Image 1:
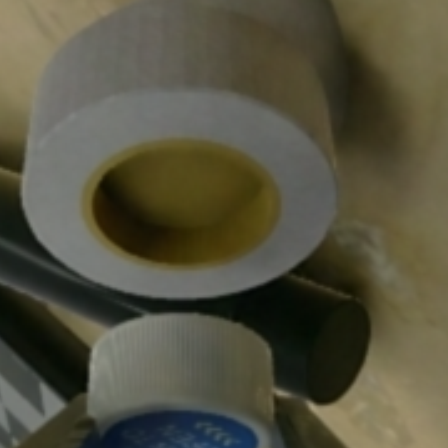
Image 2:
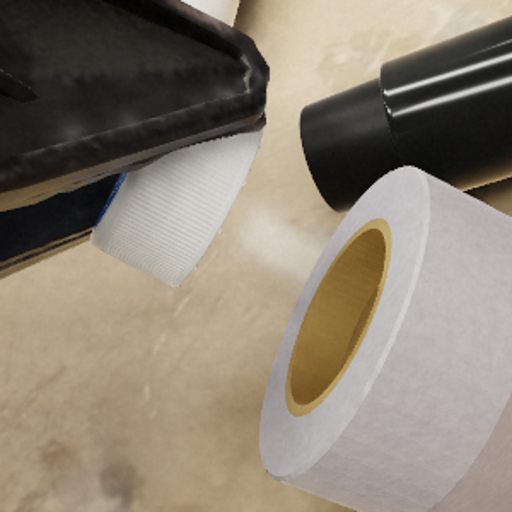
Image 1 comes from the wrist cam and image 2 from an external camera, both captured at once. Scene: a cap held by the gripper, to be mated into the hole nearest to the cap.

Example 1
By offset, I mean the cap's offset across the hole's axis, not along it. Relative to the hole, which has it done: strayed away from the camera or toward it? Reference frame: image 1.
away
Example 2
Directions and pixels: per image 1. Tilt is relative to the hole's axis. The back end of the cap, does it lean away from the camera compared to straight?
Yes
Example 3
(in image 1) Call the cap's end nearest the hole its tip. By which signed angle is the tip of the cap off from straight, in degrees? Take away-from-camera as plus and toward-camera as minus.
-2°
